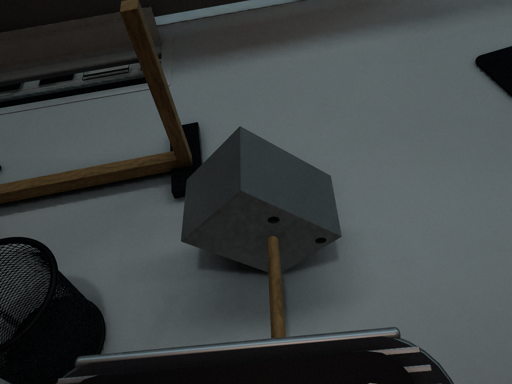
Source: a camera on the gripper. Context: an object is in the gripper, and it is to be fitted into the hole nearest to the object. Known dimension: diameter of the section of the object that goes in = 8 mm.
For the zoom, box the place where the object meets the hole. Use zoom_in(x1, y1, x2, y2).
zoom_in(230, 200, 330, 300)
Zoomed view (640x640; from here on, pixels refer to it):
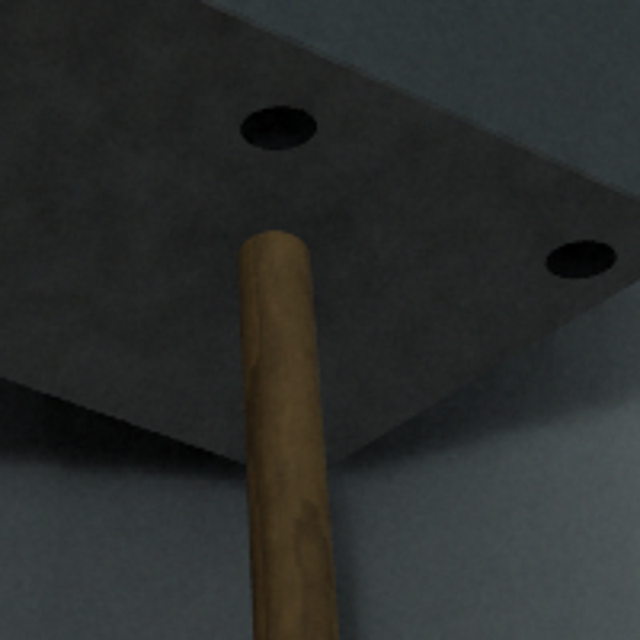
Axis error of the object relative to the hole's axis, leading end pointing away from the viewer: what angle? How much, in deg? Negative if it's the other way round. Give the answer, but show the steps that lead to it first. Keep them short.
If it were straight, the object would be seen about 58° from end-on
It's seen about 39° from end-on
Its back end leans 58 - 39 = 19° toward the viewer, so its leading end points away from the viewer
So: 19
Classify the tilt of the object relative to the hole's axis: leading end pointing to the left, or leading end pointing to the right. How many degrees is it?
0°
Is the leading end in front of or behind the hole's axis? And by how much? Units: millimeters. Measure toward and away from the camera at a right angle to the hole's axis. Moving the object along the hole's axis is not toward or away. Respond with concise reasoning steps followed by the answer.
Leading end at (273, 253), hole at (278, 128)
Gap along the axis ≈ 18.3 mm
Pushed straight in, it lands at (264, 116)
Its miss has a component of 13.3 px toward the viewer
Scale that way ≈ 5.02 px/mm
Offset = 13.3 / 5.02 = 2.6 mm
So: in front, 2.6 mm
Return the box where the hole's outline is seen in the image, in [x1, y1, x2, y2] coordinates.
[240, 106, 316, 150]
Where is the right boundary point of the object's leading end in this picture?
(309, 250)
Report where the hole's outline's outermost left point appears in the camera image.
(240, 130)
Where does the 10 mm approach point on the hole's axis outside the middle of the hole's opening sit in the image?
(283, 201)
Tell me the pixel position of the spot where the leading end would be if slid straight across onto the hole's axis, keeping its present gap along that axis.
(287, 265)
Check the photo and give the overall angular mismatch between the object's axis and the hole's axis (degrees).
19°
